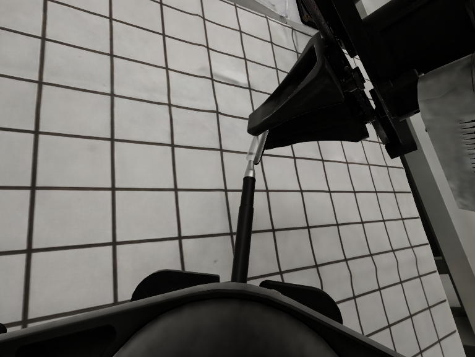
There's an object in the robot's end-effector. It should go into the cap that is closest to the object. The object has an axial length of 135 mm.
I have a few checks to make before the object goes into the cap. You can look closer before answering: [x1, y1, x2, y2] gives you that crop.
[200, 120, 300, 220]
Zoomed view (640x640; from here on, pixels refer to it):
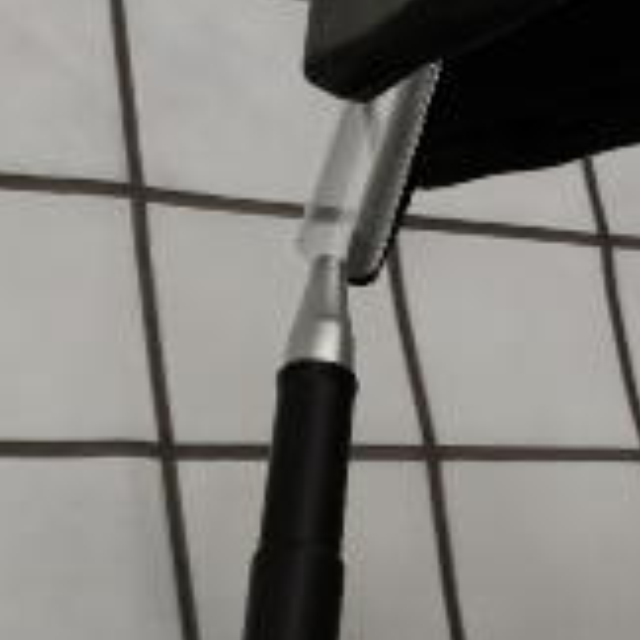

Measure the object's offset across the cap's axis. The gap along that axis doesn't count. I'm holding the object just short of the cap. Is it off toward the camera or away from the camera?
It's off toward the camera.

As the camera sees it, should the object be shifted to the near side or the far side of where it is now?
the far side

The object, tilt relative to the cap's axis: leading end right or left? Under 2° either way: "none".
left

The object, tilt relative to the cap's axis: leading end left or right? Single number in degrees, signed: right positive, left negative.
-10

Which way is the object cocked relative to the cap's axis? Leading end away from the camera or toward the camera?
away

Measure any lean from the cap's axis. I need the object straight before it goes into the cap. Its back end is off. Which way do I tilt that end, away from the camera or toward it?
Away from the camera.
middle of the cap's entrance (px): (337, 251)
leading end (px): (329, 262)
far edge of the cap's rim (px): (330, 273)
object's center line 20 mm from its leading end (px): (313, 418)
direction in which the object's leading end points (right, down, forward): [0.11, -0.83, 0.54]
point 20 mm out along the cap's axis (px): (289, 399)
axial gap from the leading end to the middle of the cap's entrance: 4.1 mm
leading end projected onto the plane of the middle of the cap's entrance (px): (339, 233)
